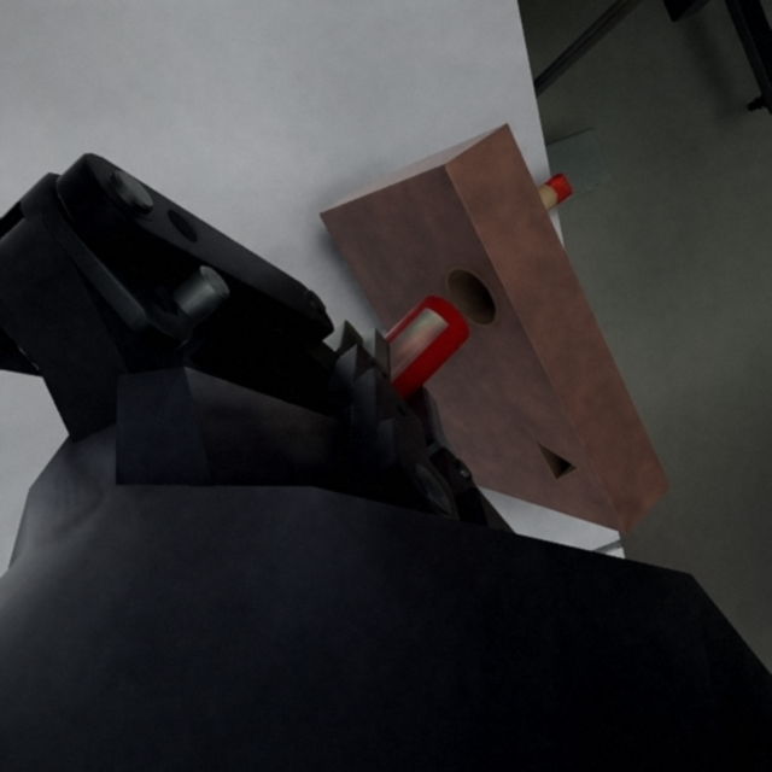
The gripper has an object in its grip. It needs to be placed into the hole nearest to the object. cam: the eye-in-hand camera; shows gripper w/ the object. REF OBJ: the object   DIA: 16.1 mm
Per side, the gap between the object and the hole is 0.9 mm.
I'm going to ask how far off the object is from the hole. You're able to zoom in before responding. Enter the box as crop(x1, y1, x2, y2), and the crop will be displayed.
crop(370, 220, 570, 420)
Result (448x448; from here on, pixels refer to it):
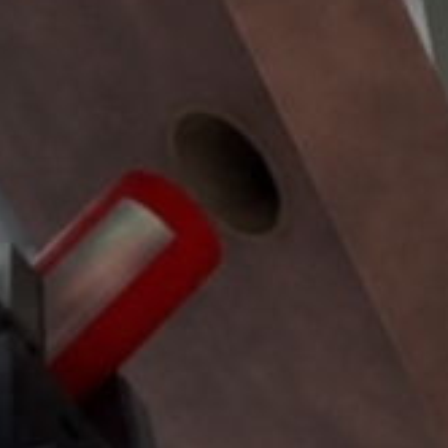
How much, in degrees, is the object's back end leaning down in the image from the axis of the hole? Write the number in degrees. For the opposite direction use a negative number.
+6
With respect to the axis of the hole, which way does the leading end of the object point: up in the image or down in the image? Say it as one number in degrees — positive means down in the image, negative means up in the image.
-6
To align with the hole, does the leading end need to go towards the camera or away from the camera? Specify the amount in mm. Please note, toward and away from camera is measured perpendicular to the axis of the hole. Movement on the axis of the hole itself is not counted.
away, 2 mm
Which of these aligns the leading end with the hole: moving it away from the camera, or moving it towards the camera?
away
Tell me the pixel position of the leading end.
[169, 220]
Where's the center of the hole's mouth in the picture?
[225, 174]
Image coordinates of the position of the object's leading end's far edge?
[146, 239]
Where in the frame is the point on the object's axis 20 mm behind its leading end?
[61, 329]
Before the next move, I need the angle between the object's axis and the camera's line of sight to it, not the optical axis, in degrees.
63°
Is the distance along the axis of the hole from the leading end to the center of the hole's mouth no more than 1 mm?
no
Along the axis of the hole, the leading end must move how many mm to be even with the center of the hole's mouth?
12 mm
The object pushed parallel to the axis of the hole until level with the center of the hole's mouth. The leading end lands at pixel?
[234, 170]
